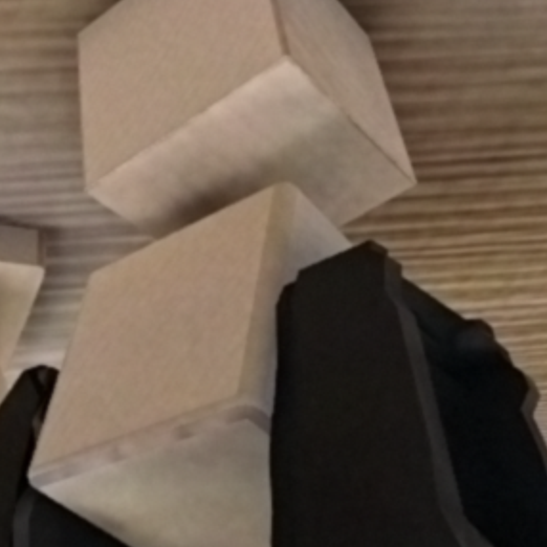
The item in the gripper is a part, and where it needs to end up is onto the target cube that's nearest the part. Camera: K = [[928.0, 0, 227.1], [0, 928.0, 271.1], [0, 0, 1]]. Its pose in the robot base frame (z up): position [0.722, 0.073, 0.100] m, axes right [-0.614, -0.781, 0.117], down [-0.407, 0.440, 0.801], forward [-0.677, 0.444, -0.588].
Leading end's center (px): [262, 304]
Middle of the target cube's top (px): [254, 189]
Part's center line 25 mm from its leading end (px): [232, 487]
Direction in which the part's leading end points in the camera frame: [0.15, -0.73, 0.66]
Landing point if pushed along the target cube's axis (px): [250, 231]

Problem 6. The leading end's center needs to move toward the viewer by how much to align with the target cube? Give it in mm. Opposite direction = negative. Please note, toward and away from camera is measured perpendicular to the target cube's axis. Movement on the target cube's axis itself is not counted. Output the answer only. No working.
+8.0

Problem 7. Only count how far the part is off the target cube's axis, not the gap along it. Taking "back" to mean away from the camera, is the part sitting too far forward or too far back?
too far back

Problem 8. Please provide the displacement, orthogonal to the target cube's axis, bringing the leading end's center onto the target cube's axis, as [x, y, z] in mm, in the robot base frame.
[6.2, -5.3, 0.0]

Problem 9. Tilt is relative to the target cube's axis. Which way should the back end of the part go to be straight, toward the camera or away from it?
Away from the camera, by 8°.

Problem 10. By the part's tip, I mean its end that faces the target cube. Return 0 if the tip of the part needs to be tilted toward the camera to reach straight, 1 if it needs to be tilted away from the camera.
0

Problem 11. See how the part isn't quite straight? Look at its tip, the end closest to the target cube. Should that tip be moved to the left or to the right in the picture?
Left

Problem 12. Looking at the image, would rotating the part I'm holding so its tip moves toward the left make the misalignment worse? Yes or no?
No

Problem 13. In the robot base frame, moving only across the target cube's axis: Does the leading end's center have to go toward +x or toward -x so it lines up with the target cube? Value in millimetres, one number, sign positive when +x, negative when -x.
+6.2

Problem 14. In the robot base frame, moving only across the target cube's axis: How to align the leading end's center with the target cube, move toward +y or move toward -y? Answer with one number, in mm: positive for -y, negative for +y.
+5.3
